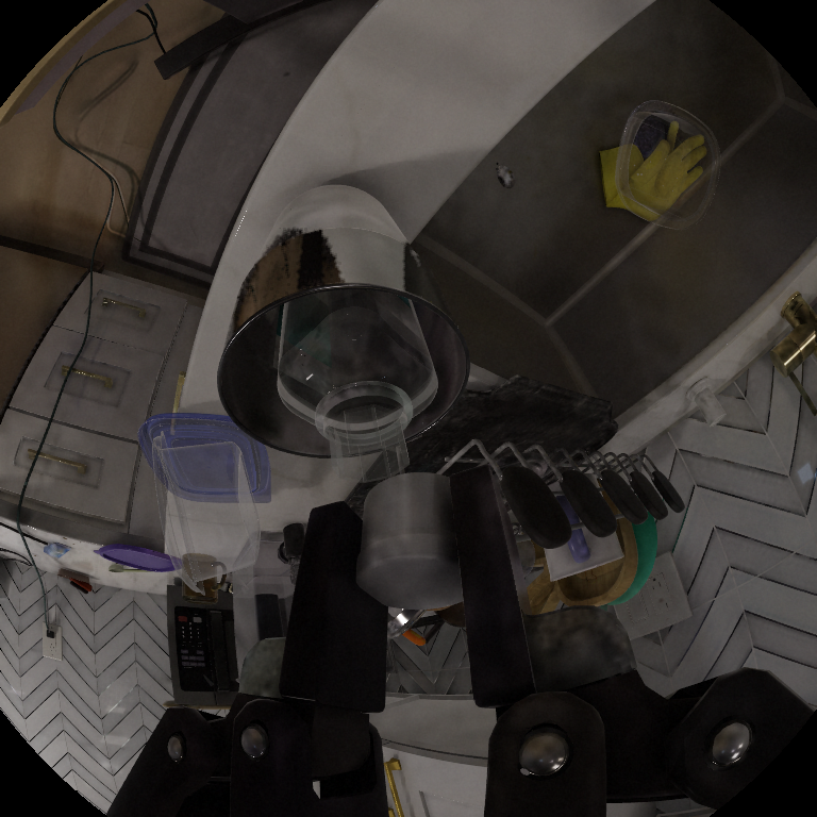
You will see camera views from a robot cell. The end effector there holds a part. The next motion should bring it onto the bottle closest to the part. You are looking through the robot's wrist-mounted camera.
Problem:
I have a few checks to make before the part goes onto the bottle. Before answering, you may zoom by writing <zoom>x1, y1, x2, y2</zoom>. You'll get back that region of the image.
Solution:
<zoom>260, 440, 490, 670</zoom>
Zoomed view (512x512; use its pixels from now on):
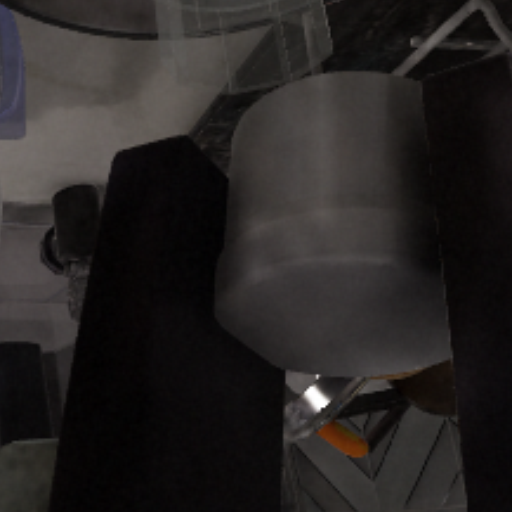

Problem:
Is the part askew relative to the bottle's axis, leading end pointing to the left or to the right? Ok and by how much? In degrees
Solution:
Right, 10°

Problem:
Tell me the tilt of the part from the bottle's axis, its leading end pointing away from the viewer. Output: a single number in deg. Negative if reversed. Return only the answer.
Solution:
+19

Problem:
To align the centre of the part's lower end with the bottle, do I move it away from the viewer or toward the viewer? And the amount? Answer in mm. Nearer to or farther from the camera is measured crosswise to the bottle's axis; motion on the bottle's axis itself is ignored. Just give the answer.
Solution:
Toward, 0.5 mm

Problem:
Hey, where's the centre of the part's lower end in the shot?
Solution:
[352, 151]

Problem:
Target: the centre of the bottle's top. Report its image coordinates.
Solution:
[249, 56]

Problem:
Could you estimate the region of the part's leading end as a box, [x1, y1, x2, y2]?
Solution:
[231, 68, 472, 216]

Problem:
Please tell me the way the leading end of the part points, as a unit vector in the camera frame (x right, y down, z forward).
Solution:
[0.00, -0.59, 0.81]

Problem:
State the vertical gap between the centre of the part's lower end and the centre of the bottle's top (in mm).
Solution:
11.8 mm

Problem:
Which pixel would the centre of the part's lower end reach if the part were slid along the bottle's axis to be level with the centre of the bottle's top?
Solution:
[328, 44]
